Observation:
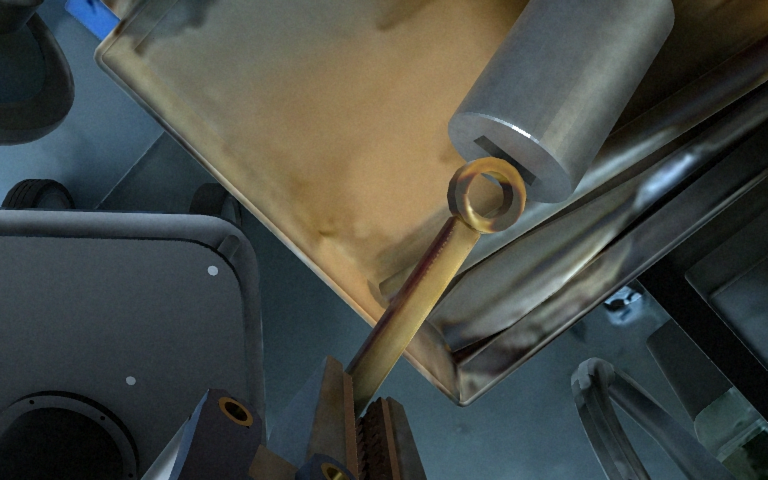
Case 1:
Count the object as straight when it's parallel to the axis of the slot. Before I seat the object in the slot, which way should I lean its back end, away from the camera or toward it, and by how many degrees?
Toward the camera, by 4.6 degrees.
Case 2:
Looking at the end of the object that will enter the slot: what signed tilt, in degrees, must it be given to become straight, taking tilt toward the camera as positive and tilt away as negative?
-4.6°
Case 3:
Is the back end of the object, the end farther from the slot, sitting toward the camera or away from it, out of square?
Away from it
